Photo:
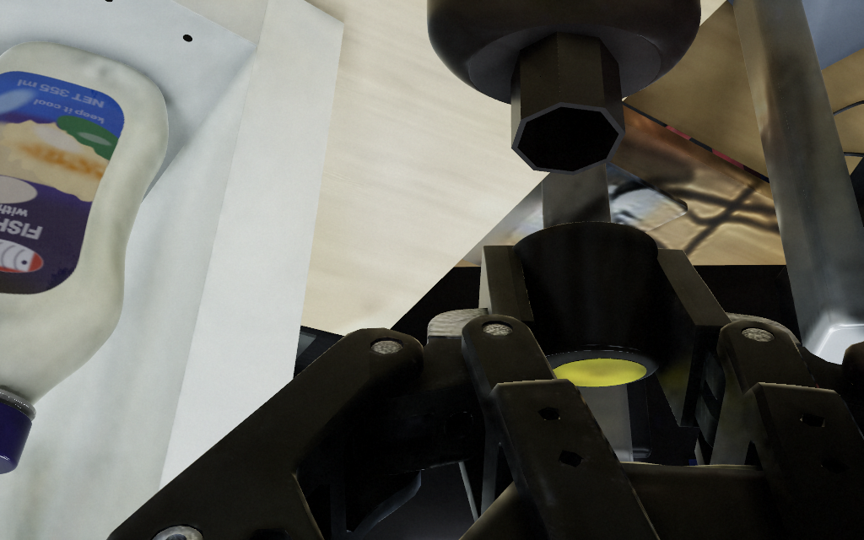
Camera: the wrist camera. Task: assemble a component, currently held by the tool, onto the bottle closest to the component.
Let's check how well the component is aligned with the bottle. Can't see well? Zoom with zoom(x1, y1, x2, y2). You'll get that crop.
zoom(330, 0, 820, 490)
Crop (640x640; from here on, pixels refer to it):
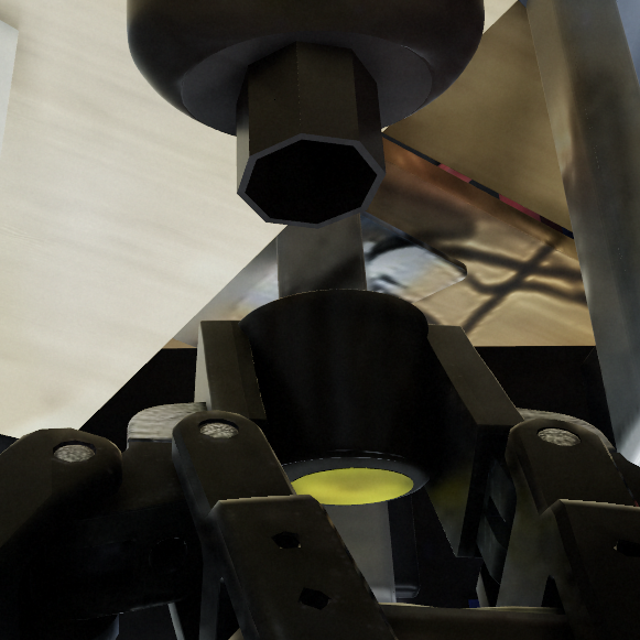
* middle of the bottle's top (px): (310, 183)
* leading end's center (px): (328, 333)
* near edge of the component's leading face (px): (327, 288)
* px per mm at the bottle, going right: 5.7
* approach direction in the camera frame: [0.05, -0.86, 0.51]
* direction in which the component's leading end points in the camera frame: [0.02, -0.91, 0.42]
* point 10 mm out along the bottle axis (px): (312, 228)
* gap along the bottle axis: 29.2 mm
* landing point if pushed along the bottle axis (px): (320, 197)
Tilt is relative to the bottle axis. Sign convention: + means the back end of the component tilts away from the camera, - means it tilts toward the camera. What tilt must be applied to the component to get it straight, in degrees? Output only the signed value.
-6.6
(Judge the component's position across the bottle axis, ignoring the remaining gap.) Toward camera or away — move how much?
4.0 mm toward the camera.
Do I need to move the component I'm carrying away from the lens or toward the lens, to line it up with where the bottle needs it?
I need to move it toward the lens.
